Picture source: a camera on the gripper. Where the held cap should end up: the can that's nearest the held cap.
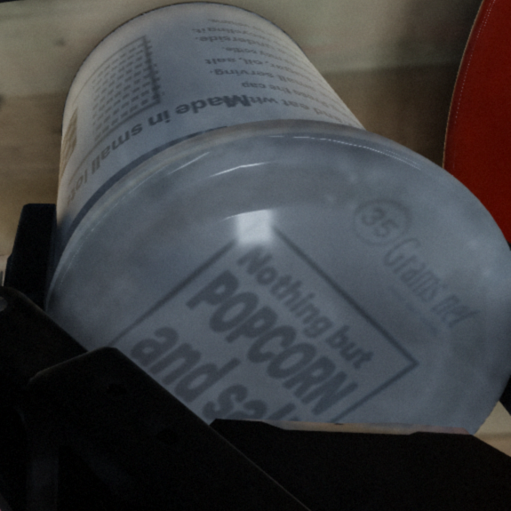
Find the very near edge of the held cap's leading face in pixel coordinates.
[209, 128]
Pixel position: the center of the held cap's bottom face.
[268, 325]
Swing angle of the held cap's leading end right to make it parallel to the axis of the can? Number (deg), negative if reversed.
1
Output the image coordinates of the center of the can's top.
[244, 306]
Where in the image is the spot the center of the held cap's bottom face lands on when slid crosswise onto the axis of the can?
[255, 344]
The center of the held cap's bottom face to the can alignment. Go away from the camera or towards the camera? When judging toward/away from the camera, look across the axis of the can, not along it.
away
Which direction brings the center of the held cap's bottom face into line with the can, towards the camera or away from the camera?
away
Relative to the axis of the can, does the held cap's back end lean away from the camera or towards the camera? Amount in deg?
towards, 1 degree
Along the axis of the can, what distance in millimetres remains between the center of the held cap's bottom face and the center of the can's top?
11.3 mm
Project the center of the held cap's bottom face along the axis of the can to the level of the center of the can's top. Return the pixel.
[256, 288]
